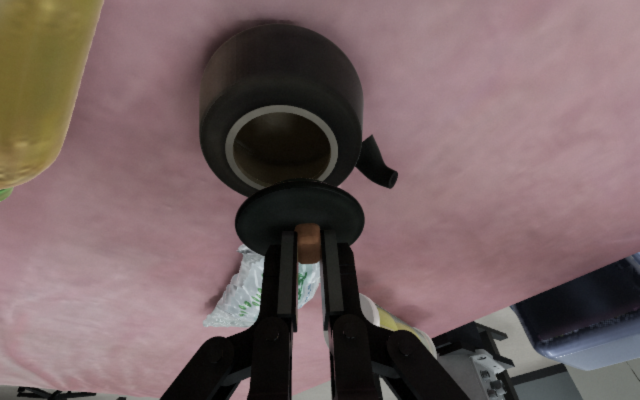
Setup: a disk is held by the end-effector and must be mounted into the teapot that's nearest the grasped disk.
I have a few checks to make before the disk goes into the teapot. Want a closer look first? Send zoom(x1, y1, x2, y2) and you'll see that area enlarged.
zoom(190, 120, 390, 320)
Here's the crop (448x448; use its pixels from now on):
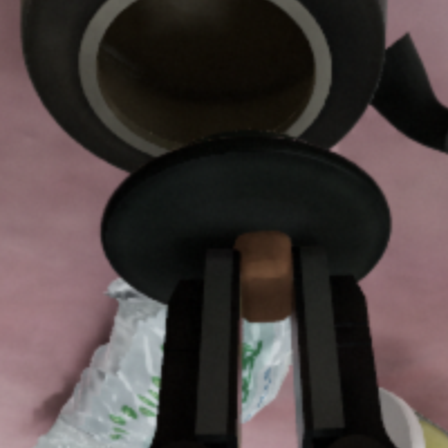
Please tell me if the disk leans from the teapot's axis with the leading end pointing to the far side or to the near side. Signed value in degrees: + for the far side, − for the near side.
-3
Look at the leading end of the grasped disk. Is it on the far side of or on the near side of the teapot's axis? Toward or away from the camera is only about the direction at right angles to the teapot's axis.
far side
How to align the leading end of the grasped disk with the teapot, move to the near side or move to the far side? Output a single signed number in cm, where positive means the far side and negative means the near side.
-1.14
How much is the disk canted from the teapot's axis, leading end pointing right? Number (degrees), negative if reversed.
0
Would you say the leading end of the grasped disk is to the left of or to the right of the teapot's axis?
right
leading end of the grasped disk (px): (246, 196)
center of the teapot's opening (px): (207, 79)
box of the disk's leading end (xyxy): [150, 128, 341, 251]
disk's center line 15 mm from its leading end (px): (248, 252)
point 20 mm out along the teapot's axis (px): (205, 138)
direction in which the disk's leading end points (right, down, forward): [-0.07, -0.76, 0.65]
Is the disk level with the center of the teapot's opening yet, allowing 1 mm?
no
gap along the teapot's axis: 2.63 cm
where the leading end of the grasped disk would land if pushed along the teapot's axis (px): (244, 116)
